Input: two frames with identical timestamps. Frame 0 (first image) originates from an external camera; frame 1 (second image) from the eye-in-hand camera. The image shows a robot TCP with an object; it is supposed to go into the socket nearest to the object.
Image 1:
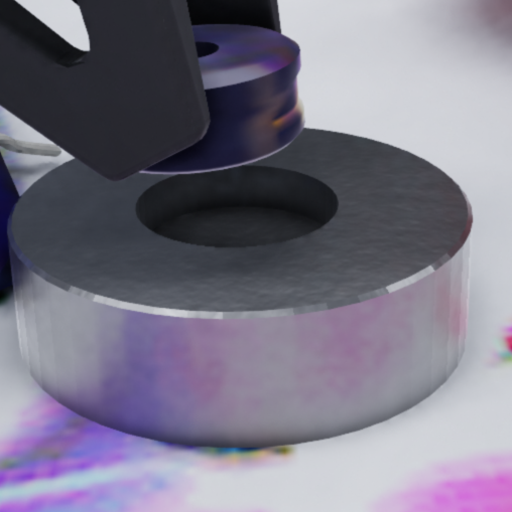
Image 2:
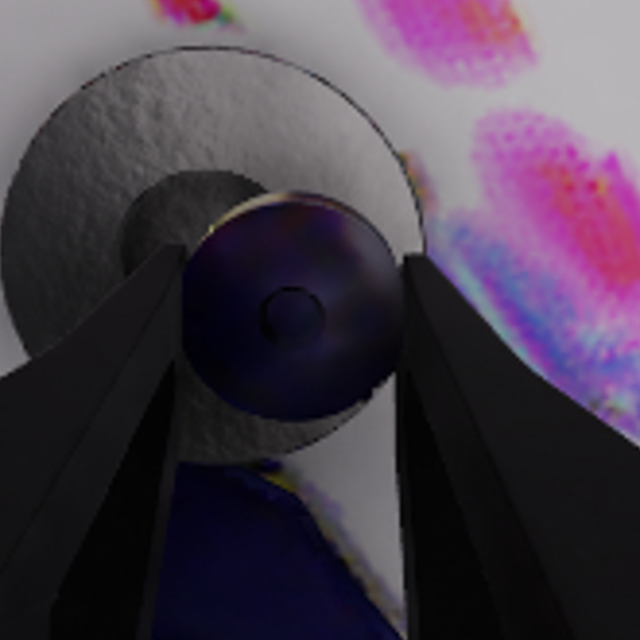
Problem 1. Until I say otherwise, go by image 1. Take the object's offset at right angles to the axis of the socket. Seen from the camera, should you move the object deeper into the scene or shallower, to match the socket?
Deeper

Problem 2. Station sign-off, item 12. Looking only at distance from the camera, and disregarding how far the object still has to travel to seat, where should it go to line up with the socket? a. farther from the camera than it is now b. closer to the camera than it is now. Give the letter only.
a

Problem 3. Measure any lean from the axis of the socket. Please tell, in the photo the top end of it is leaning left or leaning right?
left

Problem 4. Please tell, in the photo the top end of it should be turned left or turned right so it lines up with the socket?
right

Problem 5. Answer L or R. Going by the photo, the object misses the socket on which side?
L
